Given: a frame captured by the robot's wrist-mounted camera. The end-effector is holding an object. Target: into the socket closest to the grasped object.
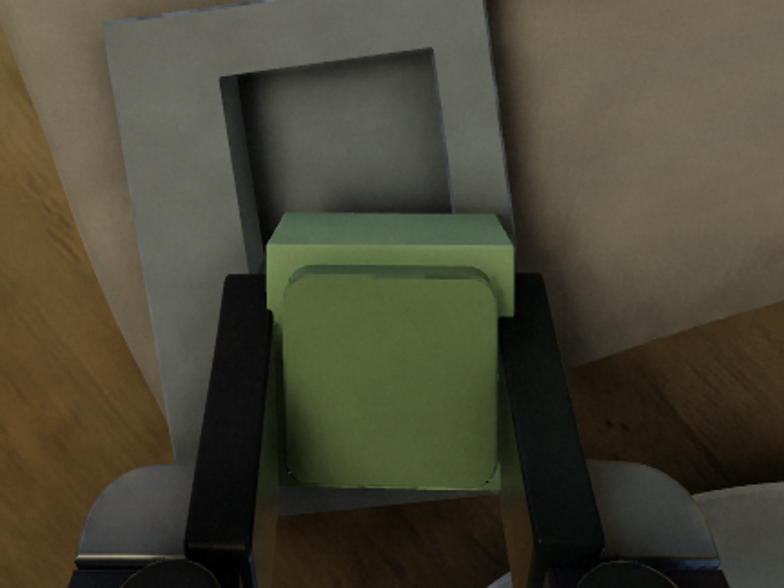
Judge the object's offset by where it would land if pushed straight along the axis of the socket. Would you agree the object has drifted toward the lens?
No
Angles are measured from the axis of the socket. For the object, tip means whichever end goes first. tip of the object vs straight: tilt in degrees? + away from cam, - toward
+3°
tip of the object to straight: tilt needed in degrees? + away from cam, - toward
-3°
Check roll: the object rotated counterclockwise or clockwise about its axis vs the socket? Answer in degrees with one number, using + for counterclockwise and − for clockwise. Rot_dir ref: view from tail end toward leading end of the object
-8
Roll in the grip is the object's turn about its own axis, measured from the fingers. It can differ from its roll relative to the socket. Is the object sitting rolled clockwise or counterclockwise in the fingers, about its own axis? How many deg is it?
Clockwise, 1°
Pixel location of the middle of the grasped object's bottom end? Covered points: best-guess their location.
(389, 317)
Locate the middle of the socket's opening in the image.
(340, 168)
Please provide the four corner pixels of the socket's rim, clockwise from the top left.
(218, 76), (433, 47), (461, 260), (250, 285)
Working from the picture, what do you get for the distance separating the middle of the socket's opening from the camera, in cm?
13.3 cm
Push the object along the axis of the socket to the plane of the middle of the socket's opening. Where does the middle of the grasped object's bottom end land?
(389, 307)
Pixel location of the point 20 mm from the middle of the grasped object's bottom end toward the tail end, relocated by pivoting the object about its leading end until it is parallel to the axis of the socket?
(389, 378)
